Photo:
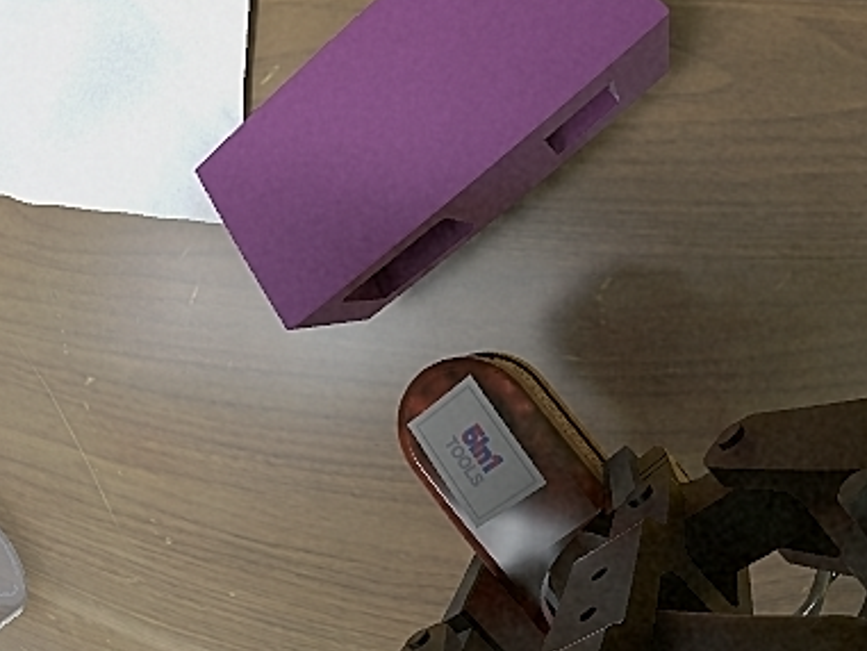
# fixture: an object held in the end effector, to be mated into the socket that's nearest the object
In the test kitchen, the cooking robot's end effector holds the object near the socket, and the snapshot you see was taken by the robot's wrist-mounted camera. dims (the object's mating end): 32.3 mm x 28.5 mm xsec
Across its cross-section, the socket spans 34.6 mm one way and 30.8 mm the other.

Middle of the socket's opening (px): [412, 262]
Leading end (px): [438, 367]
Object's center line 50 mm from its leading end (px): [570, 529]
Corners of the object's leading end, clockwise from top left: [395, 390], [438, 354], [474, 347], [436, 379]
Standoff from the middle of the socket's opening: 27 mm
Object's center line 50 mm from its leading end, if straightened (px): [559, 534]
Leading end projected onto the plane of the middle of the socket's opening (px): [374, 276]
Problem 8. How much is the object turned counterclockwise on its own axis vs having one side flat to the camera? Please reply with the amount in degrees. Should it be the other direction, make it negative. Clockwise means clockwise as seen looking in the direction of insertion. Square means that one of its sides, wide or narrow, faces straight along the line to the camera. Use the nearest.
18
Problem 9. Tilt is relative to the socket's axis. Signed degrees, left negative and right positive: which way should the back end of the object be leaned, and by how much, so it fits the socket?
-3°
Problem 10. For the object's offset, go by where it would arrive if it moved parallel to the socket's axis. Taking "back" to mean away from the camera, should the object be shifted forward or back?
back
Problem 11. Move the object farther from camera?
Yes
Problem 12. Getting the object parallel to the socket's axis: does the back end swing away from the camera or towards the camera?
Away
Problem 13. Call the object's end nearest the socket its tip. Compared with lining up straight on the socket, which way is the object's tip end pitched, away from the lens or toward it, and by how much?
Away from the lens, 4°
